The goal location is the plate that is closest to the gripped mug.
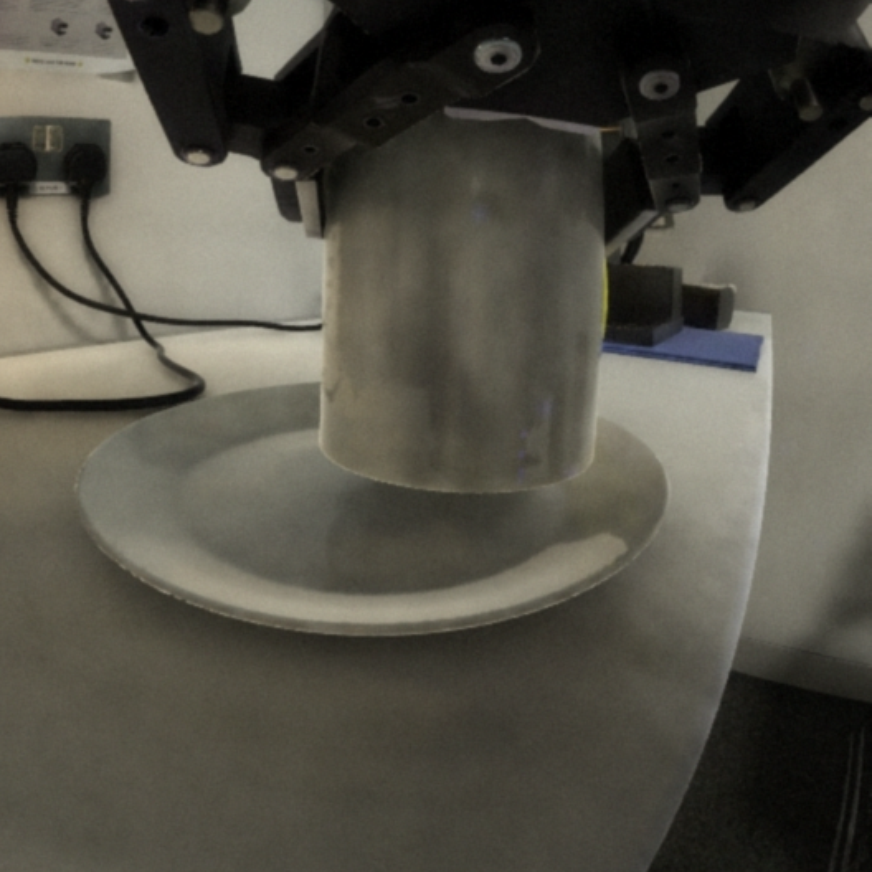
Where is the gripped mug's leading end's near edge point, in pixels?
[470, 494]

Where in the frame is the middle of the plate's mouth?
[372, 442]

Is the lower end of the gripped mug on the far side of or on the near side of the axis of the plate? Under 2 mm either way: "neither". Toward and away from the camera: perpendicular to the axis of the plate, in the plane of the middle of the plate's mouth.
Near side

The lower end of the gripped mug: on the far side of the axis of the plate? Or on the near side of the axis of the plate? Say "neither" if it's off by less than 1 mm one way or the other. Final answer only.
Near side

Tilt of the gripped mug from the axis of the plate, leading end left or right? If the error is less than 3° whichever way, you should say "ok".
ok

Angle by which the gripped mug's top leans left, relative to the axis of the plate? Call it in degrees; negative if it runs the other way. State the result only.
-1

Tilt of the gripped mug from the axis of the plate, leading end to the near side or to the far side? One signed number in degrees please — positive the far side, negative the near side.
-5

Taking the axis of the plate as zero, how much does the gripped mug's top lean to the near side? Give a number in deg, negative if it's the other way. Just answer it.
-5

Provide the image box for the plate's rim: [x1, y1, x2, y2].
[84, 381, 660, 620]

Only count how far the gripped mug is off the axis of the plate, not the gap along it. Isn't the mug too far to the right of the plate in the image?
Yes

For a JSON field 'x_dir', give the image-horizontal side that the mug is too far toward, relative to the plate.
right

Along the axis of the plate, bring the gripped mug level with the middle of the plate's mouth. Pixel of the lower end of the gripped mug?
[456, 458]

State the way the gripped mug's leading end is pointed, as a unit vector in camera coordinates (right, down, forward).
[-0.02, 1.00, 0.08]

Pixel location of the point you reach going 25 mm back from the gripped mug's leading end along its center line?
[461, 364]

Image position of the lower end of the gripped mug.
[456, 447]

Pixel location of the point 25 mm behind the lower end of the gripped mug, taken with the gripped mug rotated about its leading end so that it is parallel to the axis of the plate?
[459, 365]

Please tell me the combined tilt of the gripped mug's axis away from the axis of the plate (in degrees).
5
